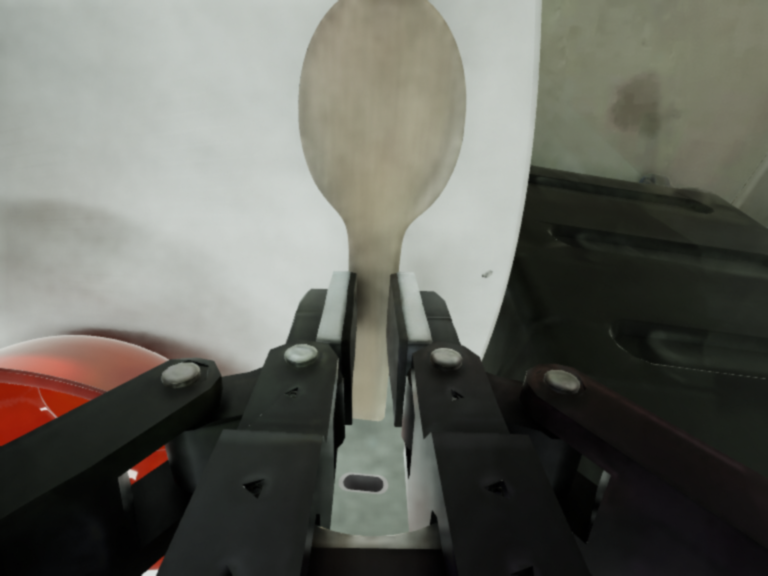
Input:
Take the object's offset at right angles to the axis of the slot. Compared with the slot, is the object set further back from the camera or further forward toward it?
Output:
Further back
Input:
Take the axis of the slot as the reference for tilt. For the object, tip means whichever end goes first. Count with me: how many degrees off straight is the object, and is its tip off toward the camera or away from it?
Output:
6 degrees, away from the camera.
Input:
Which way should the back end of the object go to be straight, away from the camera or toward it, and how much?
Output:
Away from the camera, 6 degrees.
